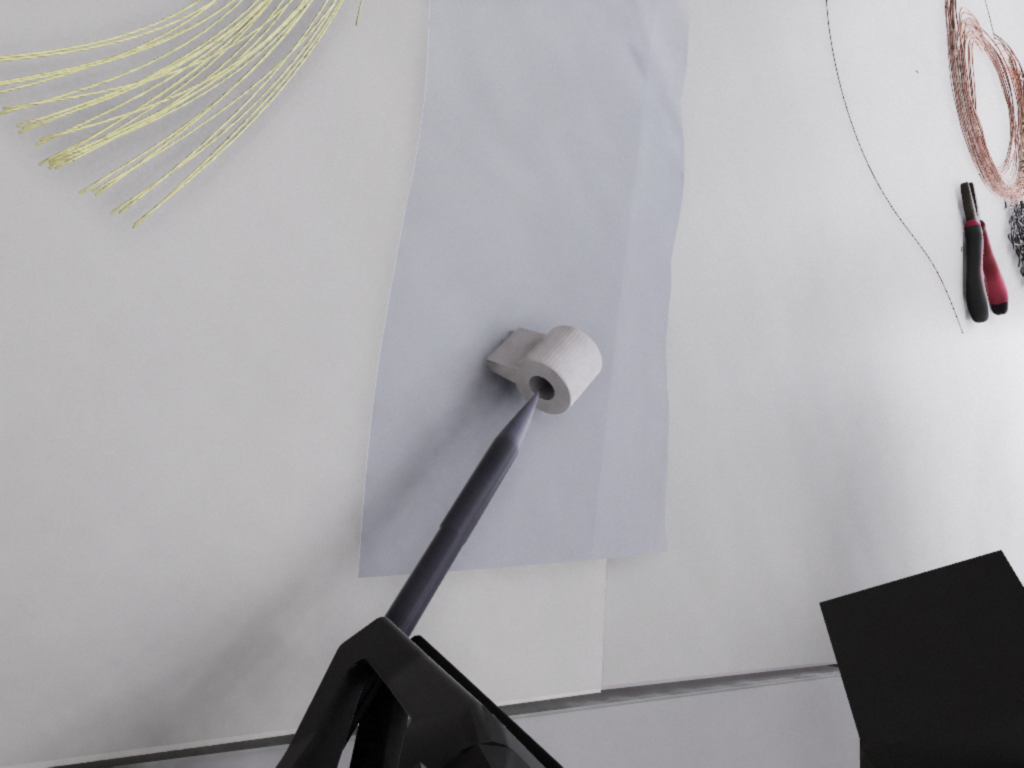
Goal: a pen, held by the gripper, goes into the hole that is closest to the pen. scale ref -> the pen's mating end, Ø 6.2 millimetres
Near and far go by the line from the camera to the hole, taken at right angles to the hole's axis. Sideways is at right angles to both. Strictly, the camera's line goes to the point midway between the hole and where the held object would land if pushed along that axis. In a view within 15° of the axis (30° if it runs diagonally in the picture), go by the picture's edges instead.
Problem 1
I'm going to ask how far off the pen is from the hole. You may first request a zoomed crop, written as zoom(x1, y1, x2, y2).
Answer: zoom(460, 370, 560, 470)
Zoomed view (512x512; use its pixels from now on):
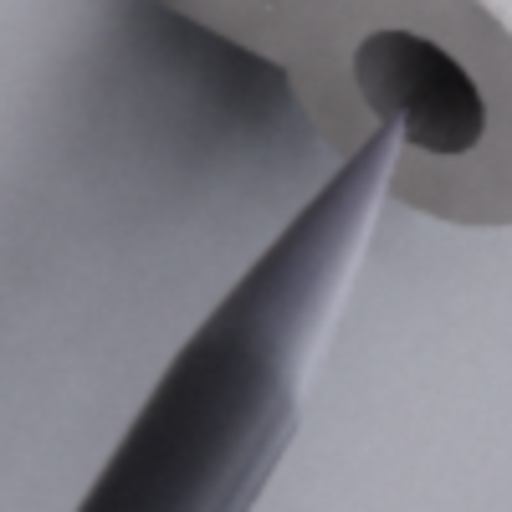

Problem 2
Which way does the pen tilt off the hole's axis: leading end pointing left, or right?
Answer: Left

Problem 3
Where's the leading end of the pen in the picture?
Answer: (403, 112)

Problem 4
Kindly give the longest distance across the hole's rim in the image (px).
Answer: 155 px

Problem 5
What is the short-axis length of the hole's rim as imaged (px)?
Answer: 93 px

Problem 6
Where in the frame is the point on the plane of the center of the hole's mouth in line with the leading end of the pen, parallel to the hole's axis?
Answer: (410, 104)

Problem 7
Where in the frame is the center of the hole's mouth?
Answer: (418, 92)

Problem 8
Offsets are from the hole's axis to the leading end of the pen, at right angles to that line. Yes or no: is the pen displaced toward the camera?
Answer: No

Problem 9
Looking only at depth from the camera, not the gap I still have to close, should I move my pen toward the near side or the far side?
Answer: Toward the near side.

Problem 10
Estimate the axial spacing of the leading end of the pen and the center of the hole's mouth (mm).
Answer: 1 mm

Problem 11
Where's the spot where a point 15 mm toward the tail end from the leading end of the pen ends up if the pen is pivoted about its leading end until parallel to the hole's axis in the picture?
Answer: (276, 254)

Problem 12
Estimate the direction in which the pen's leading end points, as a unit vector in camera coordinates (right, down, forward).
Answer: [0.42, -0.66, 0.62]

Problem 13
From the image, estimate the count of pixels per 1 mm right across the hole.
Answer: 15.5

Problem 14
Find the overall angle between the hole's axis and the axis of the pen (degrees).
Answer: 9°
